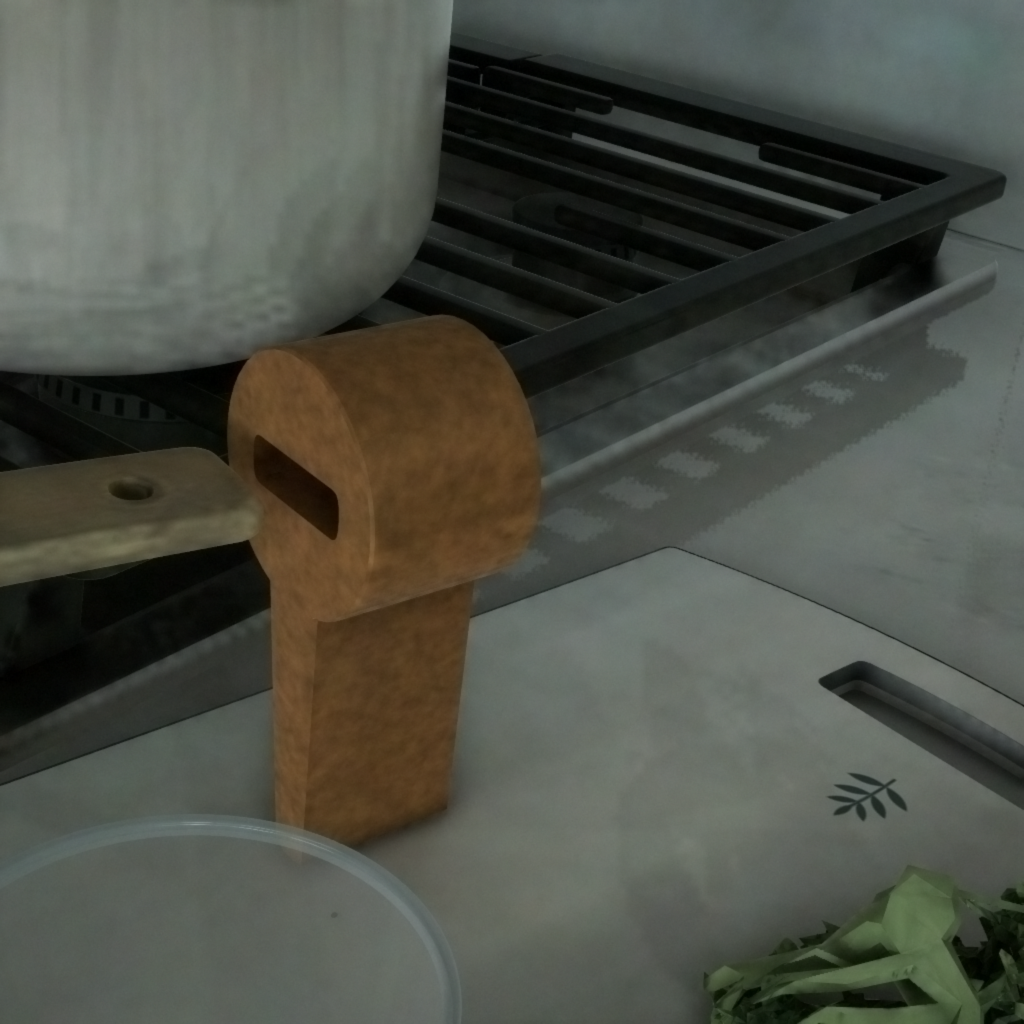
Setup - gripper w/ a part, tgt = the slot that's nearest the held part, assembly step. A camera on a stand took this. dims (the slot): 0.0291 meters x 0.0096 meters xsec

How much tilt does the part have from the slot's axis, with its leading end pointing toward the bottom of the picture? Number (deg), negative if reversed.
4
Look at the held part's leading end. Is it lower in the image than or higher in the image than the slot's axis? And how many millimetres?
Higher, 1.8 mm
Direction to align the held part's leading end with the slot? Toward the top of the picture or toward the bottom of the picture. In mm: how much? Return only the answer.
Down, 1.8 mm
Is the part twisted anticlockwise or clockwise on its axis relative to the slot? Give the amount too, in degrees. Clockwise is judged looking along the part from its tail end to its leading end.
Clockwise, 3°
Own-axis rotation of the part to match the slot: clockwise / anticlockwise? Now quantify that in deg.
Anticlockwise, 3°
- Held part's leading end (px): (240, 488)
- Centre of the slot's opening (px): (294, 486)
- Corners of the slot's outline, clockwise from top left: (253, 430), (339, 495), (337, 545), (253, 478)
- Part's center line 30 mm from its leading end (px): (73, 516)
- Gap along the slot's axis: 10.2 mm
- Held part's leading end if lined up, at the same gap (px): (243, 498)
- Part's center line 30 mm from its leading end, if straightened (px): (76, 528)
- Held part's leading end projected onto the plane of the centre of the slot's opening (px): (292, 476)
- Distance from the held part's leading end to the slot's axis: 1.8 mm
